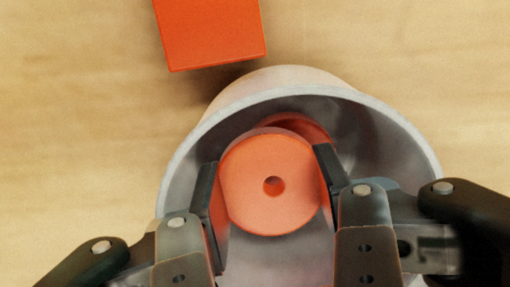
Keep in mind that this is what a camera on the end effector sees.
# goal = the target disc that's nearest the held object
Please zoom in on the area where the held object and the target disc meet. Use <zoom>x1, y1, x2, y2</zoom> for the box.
<zoom>130, 0, 380, 250</zoom>
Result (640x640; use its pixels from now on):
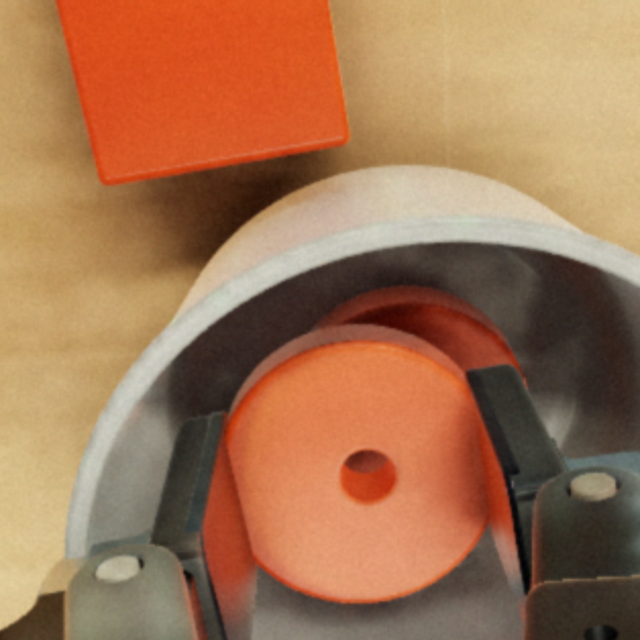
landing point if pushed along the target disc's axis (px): (352, 410)

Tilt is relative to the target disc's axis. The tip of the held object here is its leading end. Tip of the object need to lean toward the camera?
Yes

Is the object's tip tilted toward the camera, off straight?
No.
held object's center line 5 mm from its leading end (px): (357, 464)
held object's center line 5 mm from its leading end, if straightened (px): (358, 467)
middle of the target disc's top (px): (408, 421)
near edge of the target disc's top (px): (389, 305)

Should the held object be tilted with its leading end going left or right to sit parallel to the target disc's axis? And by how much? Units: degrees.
0 degrees
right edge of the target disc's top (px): (531, 401)

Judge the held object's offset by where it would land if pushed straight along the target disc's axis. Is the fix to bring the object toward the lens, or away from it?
Away from the lens, 3.4 mm.
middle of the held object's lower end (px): (356, 451)

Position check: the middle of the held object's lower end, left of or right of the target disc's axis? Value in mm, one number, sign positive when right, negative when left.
-8.1

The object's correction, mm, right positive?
8.1 mm
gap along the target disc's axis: 14.2 mm
